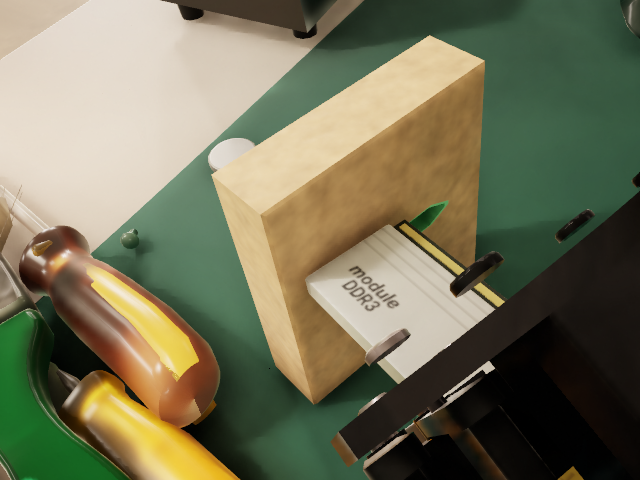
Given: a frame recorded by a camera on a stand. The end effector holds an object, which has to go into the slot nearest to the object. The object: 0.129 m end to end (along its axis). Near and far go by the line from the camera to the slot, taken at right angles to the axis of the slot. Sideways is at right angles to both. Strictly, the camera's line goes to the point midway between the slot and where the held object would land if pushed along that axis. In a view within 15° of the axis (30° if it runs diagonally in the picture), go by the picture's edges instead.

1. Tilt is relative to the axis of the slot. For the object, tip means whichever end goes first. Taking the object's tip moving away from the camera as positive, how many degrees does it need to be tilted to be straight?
-4°
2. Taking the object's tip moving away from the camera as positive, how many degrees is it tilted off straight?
4°
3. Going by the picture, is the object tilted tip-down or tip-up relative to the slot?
tip-up
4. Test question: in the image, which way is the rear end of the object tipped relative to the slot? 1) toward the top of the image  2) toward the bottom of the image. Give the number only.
2
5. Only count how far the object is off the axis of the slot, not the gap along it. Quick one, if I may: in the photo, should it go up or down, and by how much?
Up, 10.3 mm
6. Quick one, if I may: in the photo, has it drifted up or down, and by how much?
Down, 10.3 mm
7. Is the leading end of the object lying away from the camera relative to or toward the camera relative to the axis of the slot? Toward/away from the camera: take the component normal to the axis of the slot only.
toward
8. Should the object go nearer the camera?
No
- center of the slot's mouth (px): (403, 236)
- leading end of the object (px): (356, 252)
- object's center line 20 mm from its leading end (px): (410, 300)
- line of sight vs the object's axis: 54°
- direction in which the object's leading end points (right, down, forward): [-0.58, -0.53, 0.62]
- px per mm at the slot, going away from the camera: 1.9
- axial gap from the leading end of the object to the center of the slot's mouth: 2.4 mm
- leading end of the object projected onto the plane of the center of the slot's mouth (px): (349, 246)
